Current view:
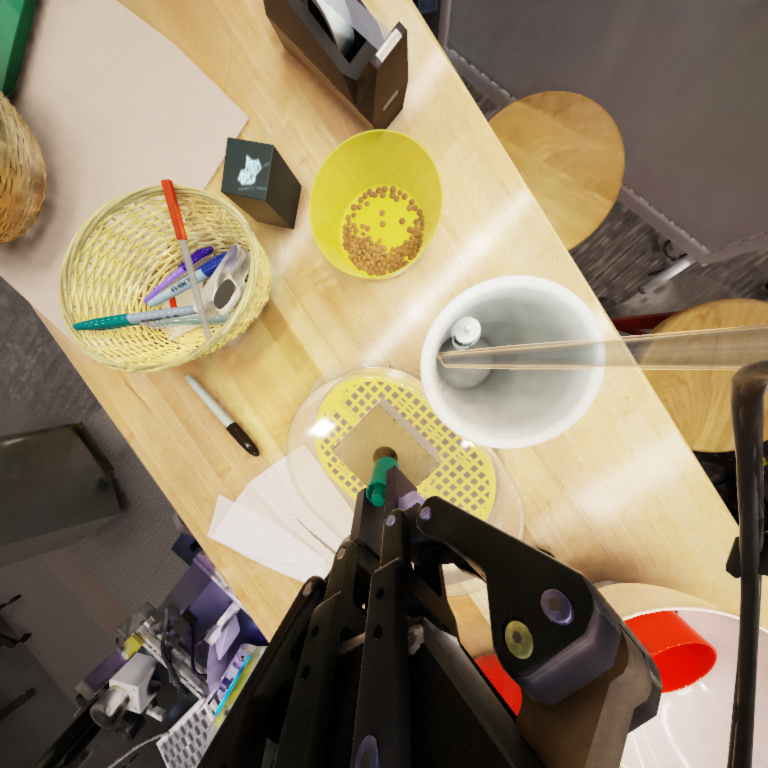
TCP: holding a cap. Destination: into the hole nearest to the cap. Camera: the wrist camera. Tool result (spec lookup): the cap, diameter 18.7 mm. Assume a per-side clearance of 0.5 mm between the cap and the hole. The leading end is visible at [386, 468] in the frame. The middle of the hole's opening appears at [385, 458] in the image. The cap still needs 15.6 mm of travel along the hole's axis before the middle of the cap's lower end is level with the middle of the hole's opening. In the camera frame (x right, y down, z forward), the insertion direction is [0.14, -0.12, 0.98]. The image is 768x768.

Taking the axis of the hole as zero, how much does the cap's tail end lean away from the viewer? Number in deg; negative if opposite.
+1

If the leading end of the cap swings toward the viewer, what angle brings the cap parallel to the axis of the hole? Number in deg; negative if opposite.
-1

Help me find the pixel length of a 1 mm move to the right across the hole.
1.3

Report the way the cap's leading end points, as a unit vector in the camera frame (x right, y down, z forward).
[0.15, -0.13, 0.98]

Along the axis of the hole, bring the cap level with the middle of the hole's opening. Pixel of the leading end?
[389, 459]
